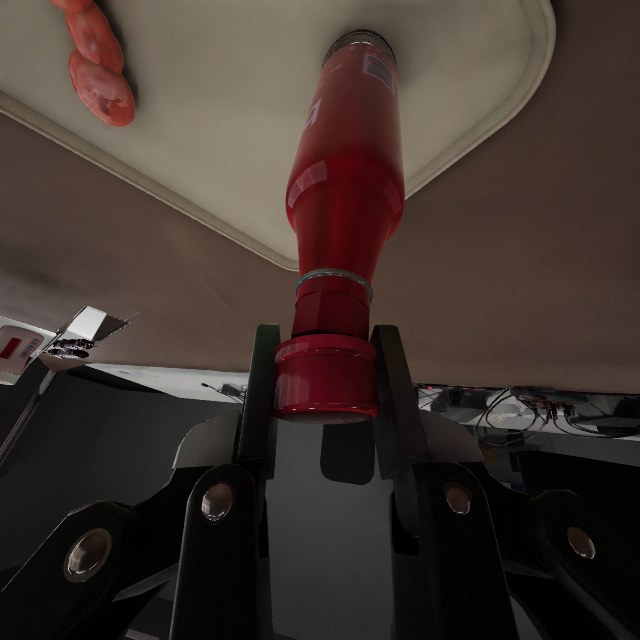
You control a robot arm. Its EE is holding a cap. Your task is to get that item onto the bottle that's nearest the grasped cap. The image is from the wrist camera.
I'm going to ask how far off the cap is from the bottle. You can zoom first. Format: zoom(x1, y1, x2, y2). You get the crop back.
zoom(260, 280, 410, 430)
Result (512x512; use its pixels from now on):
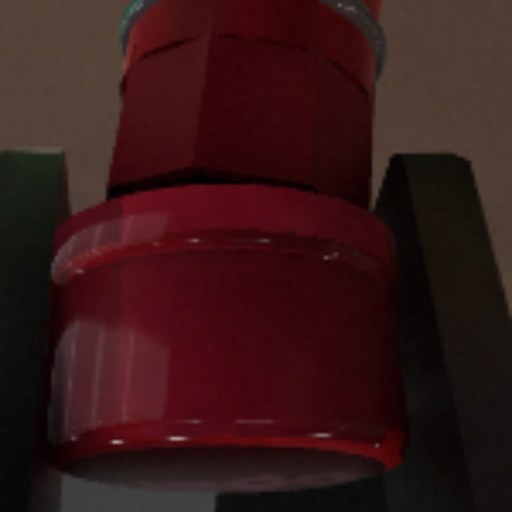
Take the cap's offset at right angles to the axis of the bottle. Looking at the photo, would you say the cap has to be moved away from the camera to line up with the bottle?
Yes
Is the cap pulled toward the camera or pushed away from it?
pulled
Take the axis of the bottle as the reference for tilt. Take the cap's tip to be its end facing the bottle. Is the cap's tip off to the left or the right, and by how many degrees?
The left, 7°
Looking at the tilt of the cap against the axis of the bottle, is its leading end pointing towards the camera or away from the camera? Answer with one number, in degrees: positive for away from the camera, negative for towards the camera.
0
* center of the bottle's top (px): [231, 228]
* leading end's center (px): [221, 256]
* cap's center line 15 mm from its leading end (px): [223, 439]
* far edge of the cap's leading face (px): [215, 307]
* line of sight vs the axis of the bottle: 68°
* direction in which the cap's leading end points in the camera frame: [0.00, -0.88, 0.47]
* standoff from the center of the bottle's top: 3.3 mm
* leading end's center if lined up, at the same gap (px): [227, 263]
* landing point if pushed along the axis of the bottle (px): [225, 221]
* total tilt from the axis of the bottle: 7°
